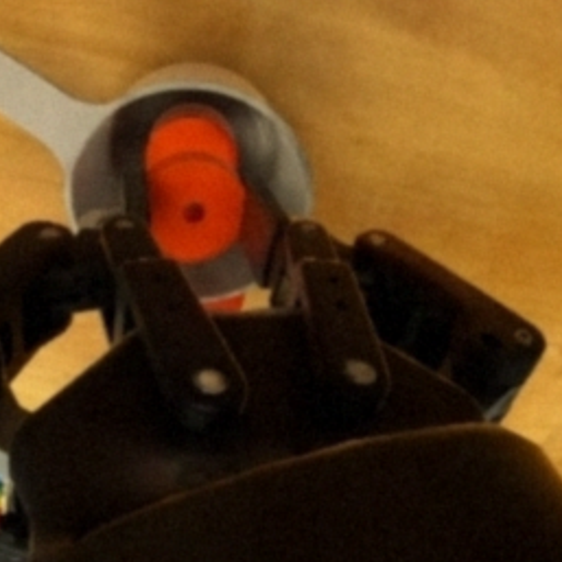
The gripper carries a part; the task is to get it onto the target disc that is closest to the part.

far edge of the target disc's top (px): [187, 202]
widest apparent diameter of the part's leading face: 109 px
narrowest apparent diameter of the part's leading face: 96 px
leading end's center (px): [189, 200]
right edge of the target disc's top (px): [237, 165]

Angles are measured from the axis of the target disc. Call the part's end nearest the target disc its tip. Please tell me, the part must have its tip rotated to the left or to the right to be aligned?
To the right.

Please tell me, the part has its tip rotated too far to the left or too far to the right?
Too far to the left.
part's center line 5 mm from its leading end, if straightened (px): [188, 207]
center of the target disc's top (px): [191, 161]
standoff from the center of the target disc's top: 34.1 mm
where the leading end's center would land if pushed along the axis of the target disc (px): [192, 161]
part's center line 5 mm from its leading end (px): [191, 207]
